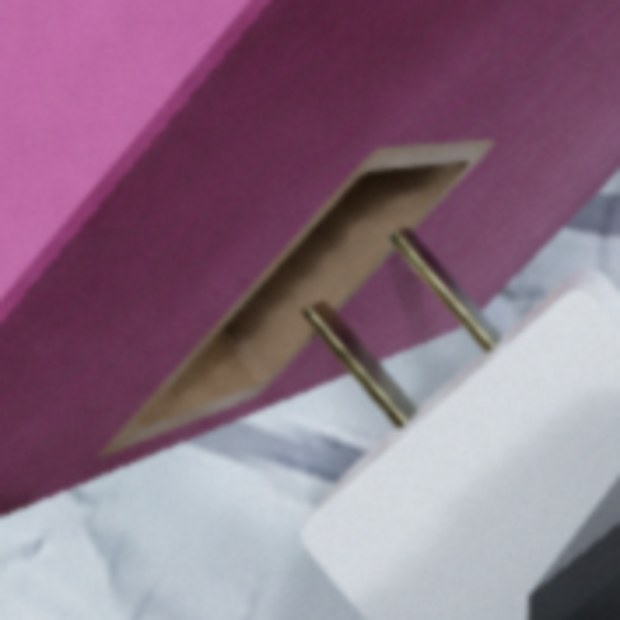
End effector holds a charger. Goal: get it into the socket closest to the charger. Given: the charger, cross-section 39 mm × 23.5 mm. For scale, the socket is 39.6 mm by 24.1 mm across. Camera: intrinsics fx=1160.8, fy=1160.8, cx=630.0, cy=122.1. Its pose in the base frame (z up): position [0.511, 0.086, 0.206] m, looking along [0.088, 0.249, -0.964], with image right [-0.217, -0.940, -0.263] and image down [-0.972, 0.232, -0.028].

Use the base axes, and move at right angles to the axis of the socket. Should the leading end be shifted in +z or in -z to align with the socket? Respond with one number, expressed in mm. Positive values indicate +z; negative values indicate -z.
2.0
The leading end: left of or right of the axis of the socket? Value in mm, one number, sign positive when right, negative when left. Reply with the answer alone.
5.2
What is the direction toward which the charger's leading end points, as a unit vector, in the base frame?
[0.88, 0.45, 0.16]
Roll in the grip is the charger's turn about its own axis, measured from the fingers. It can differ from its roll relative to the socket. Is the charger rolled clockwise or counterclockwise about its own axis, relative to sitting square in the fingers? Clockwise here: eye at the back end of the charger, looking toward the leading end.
Clockwise
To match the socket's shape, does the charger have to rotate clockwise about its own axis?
No
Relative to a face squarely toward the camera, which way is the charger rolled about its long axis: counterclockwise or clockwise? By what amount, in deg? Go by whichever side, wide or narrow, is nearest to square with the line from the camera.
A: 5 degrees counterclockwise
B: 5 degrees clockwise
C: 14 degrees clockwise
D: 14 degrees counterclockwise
D
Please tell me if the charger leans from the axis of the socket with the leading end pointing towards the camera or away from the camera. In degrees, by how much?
Towards, 10 degrees
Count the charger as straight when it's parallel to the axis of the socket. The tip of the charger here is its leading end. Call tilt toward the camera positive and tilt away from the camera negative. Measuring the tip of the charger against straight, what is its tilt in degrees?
+10°
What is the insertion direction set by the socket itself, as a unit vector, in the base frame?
[0.86, 0.52, 0.00]
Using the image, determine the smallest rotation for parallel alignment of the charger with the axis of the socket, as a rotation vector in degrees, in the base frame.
[-5, 8, 4]
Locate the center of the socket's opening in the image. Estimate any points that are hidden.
(308, 289)
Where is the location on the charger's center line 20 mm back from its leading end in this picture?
(472, 405)
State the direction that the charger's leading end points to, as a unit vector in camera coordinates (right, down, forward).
[-0.66, -0.75, 0.03]
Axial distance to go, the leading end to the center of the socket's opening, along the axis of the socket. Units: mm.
1.5 mm
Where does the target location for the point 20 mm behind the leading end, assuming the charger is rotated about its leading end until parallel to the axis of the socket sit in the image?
(470, 406)
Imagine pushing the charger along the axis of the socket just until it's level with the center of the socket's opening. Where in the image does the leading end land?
(346, 258)
